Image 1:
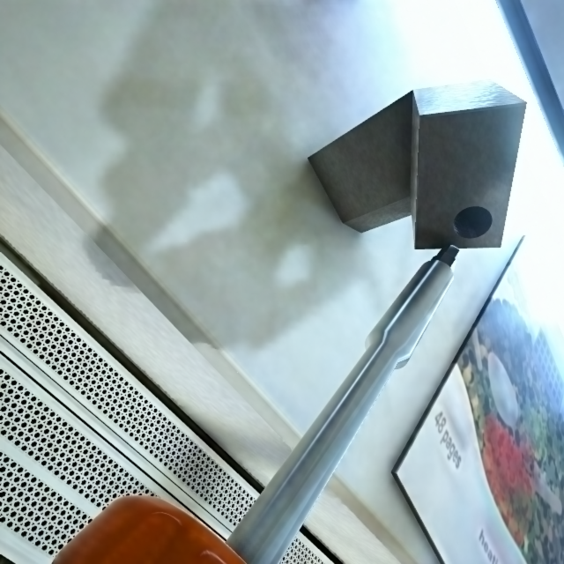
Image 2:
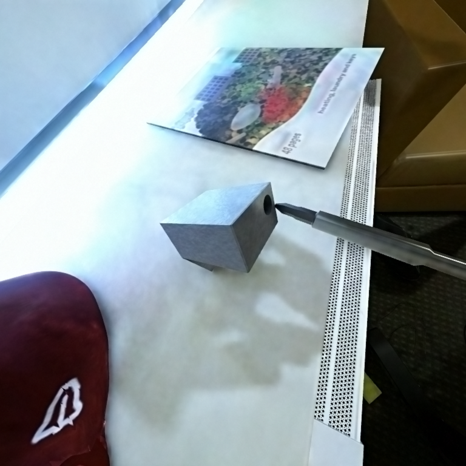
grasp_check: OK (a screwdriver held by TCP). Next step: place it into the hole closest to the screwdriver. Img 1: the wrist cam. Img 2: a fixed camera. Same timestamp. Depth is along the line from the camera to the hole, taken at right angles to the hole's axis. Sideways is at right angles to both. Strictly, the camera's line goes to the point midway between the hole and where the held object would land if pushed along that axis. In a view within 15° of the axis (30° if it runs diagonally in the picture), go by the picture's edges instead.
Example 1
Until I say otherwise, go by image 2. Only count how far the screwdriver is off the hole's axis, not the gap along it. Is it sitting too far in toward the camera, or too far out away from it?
Too far out away from it

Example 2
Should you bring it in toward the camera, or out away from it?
In toward the camera

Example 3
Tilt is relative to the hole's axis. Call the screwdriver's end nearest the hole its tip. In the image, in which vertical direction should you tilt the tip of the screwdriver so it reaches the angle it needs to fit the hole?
Down

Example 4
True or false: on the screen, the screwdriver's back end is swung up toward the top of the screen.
False

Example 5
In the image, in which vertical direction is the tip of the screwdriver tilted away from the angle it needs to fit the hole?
Up
